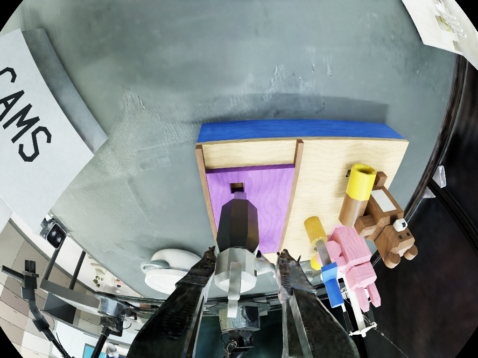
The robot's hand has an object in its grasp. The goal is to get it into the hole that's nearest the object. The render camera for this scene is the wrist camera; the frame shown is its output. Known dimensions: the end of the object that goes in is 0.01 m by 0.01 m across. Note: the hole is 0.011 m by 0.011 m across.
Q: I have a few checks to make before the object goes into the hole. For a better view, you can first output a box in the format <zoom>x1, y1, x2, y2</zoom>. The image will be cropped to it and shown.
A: <zoom>190, 150, 290, 250</zoom>
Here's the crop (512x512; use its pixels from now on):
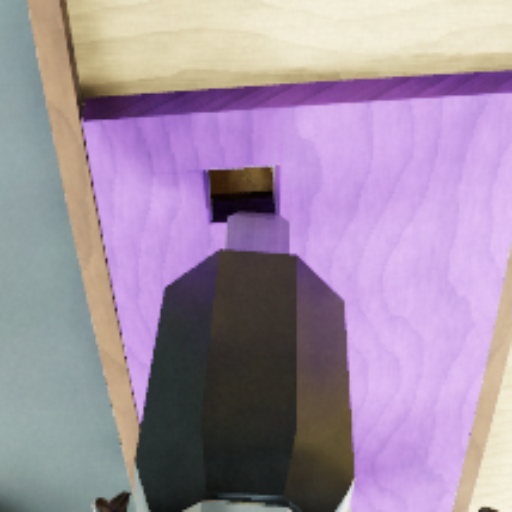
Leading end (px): [257, 229]
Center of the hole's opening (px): [242, 196]
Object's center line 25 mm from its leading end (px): [252, 326]
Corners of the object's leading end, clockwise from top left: [234, 207], [283, 211], [279, 251], [231, 247]
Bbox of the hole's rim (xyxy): [205, 167, 278, 224]
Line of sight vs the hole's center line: 42°
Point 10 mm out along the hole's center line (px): [246, 238]
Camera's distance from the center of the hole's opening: 16.5 cm
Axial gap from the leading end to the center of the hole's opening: 4 mm
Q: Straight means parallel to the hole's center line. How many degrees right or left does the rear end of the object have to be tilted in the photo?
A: 5° right.
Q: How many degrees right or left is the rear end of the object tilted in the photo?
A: 5° left.
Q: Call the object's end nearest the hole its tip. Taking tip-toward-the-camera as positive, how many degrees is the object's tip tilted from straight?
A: -9 degrees
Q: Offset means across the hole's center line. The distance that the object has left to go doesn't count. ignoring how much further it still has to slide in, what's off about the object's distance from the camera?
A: it's too far
